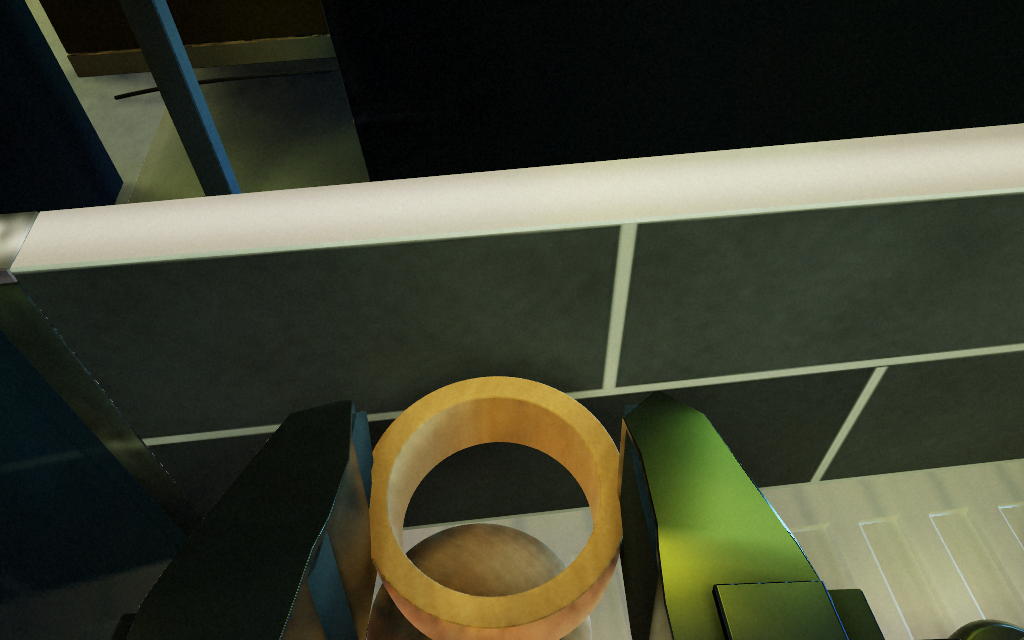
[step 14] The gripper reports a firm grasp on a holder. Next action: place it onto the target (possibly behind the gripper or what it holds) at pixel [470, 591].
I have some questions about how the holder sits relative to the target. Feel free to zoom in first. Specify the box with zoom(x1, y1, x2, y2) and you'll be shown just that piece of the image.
zoom(380, 250, 770, 640)
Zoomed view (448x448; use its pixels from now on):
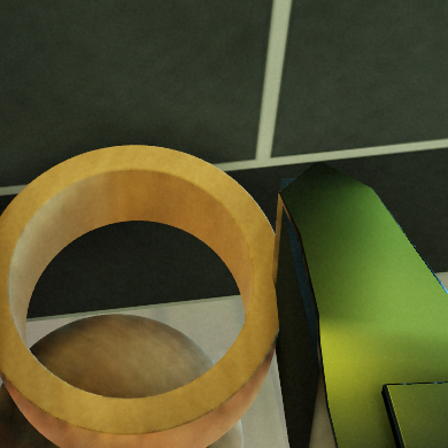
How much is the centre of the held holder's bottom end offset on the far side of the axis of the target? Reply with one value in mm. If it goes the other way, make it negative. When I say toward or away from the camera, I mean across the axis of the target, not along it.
7
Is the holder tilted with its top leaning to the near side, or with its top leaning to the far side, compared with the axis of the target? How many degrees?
3.3° to the near side
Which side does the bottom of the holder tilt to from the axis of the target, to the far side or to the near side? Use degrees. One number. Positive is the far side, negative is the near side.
3.3
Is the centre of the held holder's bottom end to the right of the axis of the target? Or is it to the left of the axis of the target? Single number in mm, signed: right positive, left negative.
6
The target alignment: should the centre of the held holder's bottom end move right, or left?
left
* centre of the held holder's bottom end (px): (135, 318)
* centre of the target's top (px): (103, 392)
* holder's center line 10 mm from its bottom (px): (132, 289)
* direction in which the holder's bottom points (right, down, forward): [0.02, 0.62, 0.78]
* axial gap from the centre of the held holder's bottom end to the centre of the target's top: 8 mm
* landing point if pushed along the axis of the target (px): (137, 340)
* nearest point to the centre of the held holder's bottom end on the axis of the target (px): (99, 372)
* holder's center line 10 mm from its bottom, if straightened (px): (132, 286)
